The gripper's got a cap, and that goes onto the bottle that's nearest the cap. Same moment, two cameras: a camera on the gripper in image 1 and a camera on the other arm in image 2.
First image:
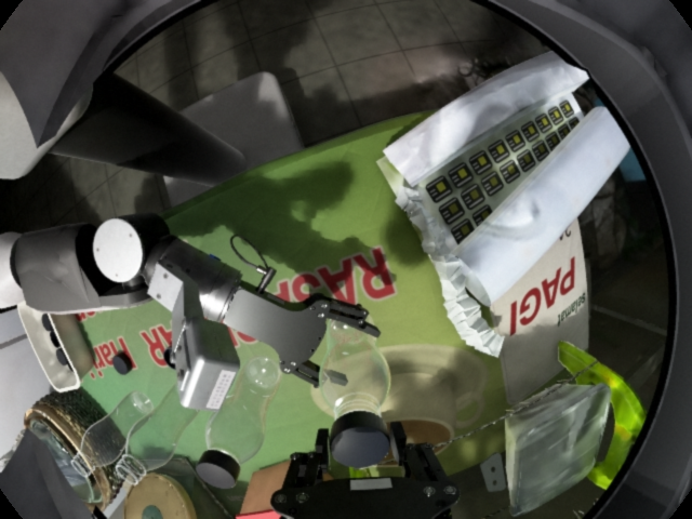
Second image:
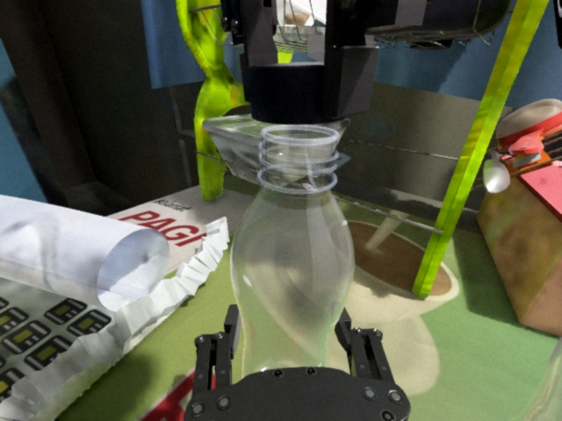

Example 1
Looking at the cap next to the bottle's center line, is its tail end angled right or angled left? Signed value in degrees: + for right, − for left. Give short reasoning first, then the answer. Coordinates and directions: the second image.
Leading end at (300, 114)
10 mm back along its center line: (300, 87)
If it were straight, that would be at (301, 87)
The difference has a component of 1.3 px left
At about 2.56 px/mm, that's 1.3 / 2.56 = 0.5 mm
Its tail end leans asin(0.5 / 10) = 3° that way, so its leading end points right
Answer: -3
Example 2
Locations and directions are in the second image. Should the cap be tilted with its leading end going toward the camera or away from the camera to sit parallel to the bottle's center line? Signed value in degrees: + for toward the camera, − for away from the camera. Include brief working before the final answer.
If it were straight, the cap would be seen about 83° from end-on
It's seen about 80° from end-on
Its tail end leans 83 - 80 = 3° toward the camera, so its leading end points away from the camera
Answer: 3
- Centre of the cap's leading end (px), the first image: (359, 432)
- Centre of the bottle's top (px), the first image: (358, 427)
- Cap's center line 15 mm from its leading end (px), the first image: (360, 446)
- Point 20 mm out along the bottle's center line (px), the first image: (360, 445)
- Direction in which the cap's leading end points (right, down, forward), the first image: [-0.01, -0.06, 1.00]
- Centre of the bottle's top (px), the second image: (299, 130)
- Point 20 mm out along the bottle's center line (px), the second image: (302, 77)
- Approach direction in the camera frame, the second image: [-0.02, 0.89, 0.46]
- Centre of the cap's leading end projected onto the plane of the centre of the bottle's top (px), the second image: (299, 130)
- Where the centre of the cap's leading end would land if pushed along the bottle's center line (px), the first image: (358, 427)
